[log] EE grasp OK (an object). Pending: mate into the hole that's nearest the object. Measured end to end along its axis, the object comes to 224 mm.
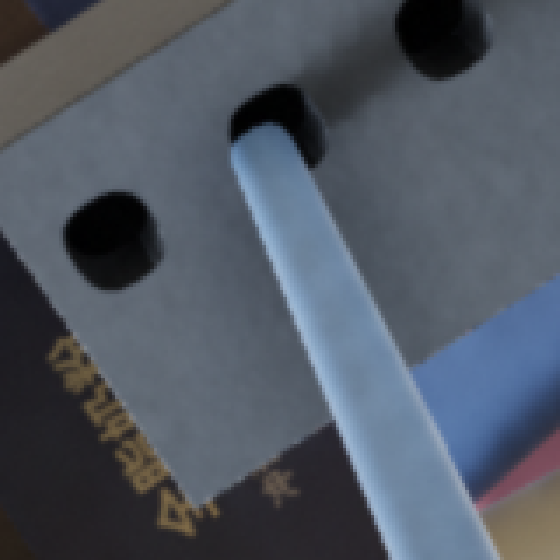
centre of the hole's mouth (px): (279, 135)
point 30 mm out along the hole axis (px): (354, 231)
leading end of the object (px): (262, 151)
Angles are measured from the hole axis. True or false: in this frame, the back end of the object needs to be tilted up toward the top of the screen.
True
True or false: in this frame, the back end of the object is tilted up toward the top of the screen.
False
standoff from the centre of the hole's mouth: 1.6 mm
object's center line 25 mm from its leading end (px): (329, 299)
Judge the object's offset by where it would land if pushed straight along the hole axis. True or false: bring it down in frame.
False
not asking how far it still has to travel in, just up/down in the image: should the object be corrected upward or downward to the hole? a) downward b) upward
b
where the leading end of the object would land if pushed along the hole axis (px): (259, 146)
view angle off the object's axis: 26°
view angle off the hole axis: 15°
